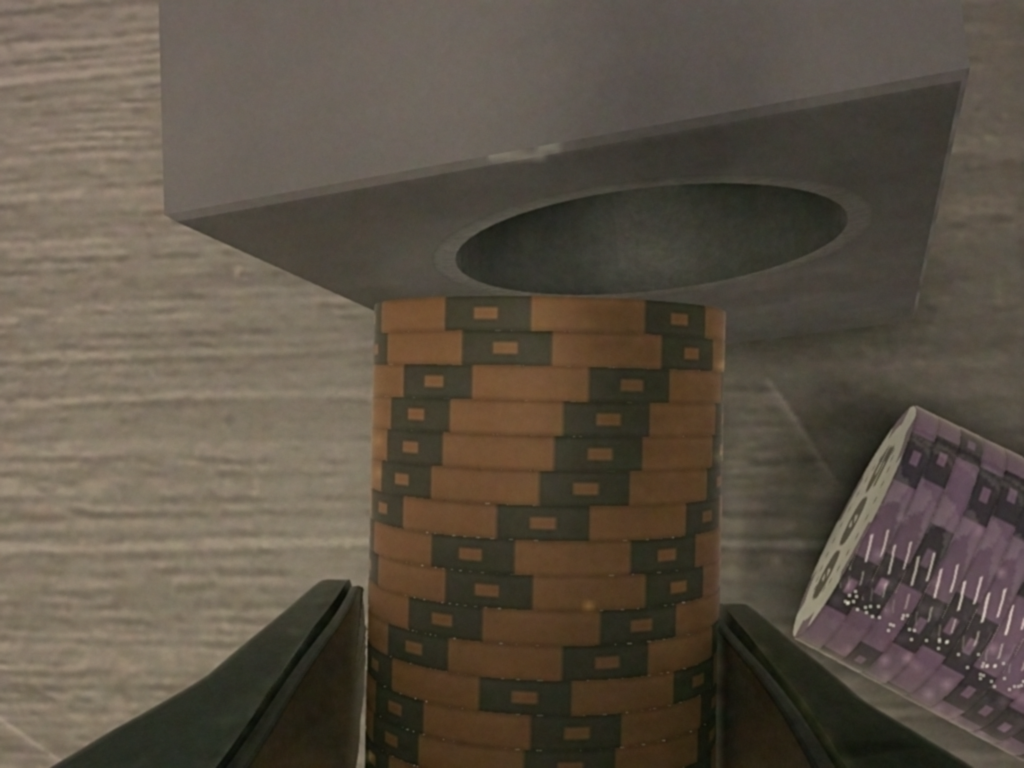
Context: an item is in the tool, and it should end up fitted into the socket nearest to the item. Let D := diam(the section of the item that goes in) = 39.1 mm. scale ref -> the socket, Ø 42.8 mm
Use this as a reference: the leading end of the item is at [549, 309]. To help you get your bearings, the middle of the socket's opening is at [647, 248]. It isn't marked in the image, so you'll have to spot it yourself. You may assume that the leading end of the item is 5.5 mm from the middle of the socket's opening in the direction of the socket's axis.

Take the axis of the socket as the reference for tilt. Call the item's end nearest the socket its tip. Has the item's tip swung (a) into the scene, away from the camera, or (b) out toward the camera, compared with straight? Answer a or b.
b
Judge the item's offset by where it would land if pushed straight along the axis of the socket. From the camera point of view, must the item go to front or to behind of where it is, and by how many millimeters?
To front, 2 mm
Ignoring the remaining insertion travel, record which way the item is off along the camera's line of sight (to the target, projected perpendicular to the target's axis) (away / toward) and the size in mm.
Away, 2 mm
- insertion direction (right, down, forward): [-0.07, -0.99, 0.15]
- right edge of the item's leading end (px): [724, 312]
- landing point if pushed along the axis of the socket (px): [545, 262]
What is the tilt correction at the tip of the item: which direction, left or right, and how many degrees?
Left, 6°
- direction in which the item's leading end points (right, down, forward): [0.02, -1.00, 0.00]
